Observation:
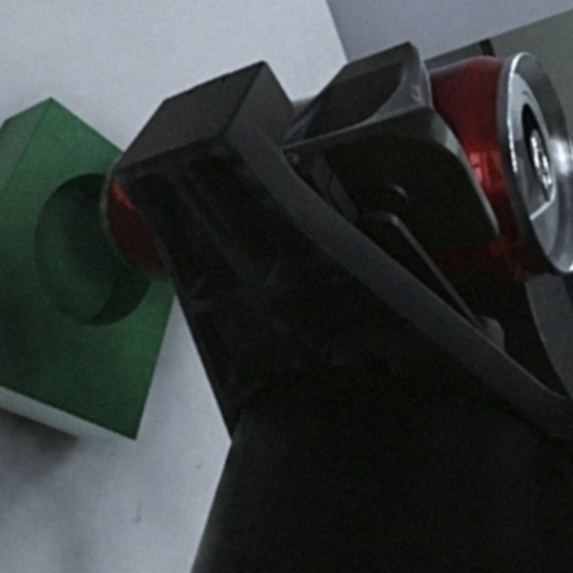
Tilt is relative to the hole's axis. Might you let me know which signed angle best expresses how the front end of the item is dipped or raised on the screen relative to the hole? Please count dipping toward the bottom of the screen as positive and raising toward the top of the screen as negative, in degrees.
-6°
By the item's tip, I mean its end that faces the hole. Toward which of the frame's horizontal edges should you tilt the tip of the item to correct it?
Toward the bottom edge
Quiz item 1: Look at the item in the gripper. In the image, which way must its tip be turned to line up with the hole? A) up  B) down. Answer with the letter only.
B
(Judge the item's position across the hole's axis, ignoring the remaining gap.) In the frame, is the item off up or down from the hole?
up
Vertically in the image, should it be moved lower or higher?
Lower
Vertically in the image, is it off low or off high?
High
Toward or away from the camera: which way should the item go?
Toward the camera
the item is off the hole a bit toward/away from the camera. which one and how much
away, 14.8 mm
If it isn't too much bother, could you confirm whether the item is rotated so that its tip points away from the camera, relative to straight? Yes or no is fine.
Yes
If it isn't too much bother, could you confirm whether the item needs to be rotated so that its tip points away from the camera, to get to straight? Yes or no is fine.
No
